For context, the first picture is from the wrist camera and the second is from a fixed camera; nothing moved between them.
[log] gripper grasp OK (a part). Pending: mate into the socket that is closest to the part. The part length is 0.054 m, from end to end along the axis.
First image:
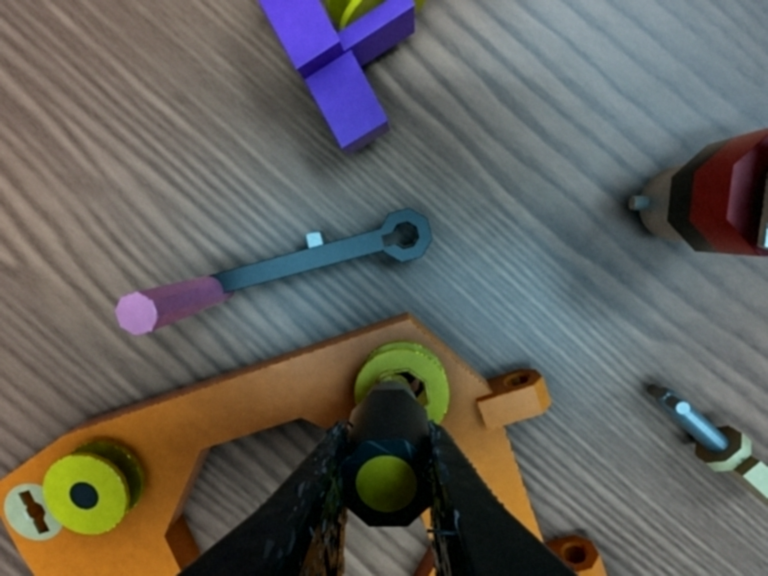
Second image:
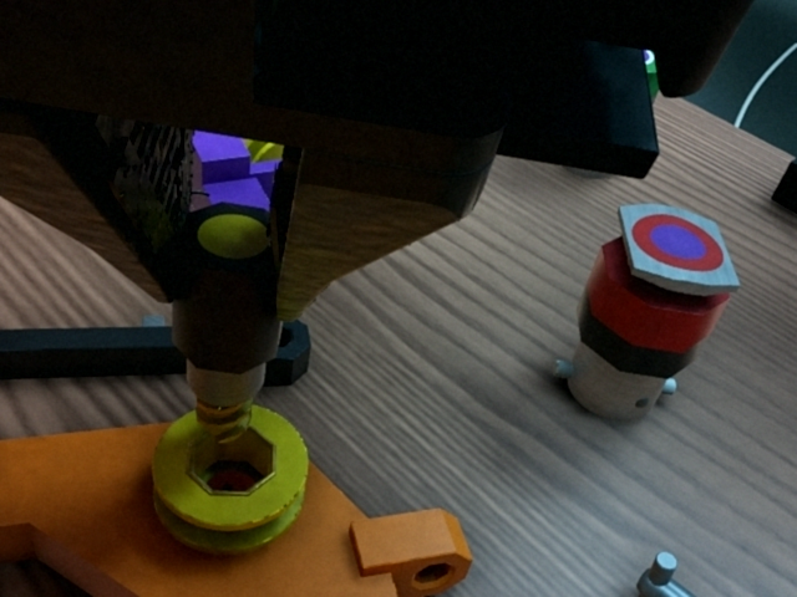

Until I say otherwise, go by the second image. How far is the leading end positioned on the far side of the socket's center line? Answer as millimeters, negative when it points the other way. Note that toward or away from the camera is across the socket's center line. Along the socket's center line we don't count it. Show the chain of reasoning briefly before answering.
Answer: The second image: leading end at [223, 424], socket at [231, 458]
The first image: leading end at [391, 384], socket at [401, 395]
Let g be the gap along the axis, d the offset away from the second image's camera, and s the offset to the right in the second image
s ≈ -2.2 mm
In the second image it looks 7.4 mm out along the axis: 0.61 g + 0.79 d + 0.01 s = 7.4
In the first image it looks -3.5 mm out along the axis: 0.4 g - 0.9 d - 0.19 s = -3.5
Solving: g = 4.1 mm, d = 6.2 mm
So: +6.2
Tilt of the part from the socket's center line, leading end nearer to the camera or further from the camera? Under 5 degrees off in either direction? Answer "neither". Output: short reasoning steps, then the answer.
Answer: If it were straight, the part would be seen about 40° from end-on
It's seen about 40° from end-on
Its rear end leans 40 - 40 = 0°
So: neither
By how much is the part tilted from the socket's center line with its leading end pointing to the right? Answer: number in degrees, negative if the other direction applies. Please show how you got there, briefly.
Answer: Leading end at [223, 424]
50 mm back along its center line: [233, 250]
If it were straight, that would be at [229, 249]
The difference has a component of 4.0 px to the right
At about 5.5 px/mm, that's 4.0 / 5.5 = 0.7 mm
Its rear end leans asin(0.7 / 50) = 1° that way, so its leading end points to the left
So: -1
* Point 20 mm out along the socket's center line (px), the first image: [400, 422]
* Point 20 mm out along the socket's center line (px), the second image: [234, 397]
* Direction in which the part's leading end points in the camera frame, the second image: [-0.17, 0.74, 0.65]
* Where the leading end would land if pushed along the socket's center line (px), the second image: [222, 436]
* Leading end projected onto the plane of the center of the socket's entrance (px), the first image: [392, 380]
